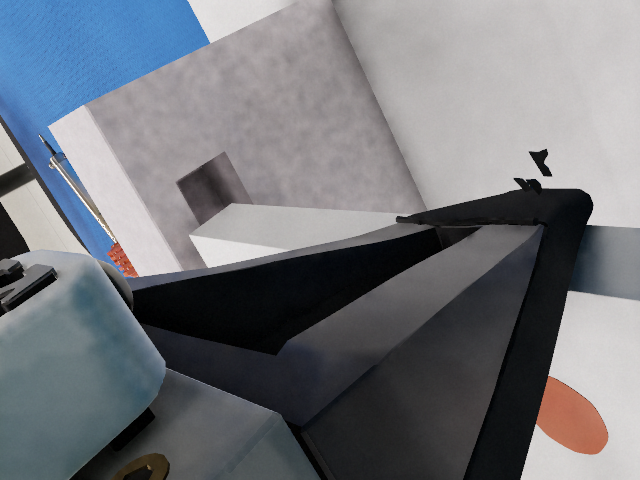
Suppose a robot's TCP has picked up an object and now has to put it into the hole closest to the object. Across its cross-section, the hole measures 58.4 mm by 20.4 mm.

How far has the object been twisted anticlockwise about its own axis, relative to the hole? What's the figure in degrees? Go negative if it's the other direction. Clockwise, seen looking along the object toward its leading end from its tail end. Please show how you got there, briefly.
Across its leading end, its midline runs from (233, 311) to (273, 278)
Matched to the hole, that would run from (232, 309) to (273, 279)
So it's rolled about 4° anticlockwise
Answer: 4

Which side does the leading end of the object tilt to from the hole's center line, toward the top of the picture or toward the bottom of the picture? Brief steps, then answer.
Leading end at (253, 294)
50 mm back along its center line: (363, 322)
If it were straight, that would be at (370, 289)
The difference has a component of 31.5 px toward the bottom of the picture
At about 4.15 px/mm, that's 31.5 / 4.15 = 7.6 mm
Its tail end leans asin(7.6 / 50) = 9° that way, so its leading end points toward the top of the picture
Answer: up

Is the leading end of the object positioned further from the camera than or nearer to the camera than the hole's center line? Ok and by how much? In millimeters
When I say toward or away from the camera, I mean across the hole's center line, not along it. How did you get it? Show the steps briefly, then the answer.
Leading end at (253, 294), hole at (246, 248)
Gap along the axis ≈ 7.6 mm
Pushed straight in, it lands at (239, 294)
Its miss has a component of 10.7 px nearer to the camera
Scale that way ≈ 2.72 px/mm
Offset = 10.7 / 2.72 = 3.9 mm
Answer: nearer, 3.9 mm

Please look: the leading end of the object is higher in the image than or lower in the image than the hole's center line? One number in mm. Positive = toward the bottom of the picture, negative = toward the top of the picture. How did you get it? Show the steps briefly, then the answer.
Leading end at (253, 294), hole at (246, 248)
Gap along the axis ≈ 7.6 mm
Pushed straight in, it lands at (239, 294)
Its miss has a component of 45.2 px toward the bottom of the picture
Scale that way ≈ 3.24 px/mm
Offset = 45.2 / 3.24 = 14.0 mm
Answer: 14.0

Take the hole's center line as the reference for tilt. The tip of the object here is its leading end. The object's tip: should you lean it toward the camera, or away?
toward

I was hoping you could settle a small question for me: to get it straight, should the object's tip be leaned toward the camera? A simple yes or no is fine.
Yes

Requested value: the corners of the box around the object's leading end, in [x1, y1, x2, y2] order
[187, 202, 310, 379]

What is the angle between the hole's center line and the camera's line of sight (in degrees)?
34°

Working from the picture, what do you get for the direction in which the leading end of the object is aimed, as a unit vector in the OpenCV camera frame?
[-0.60, -0.07, 0.79]
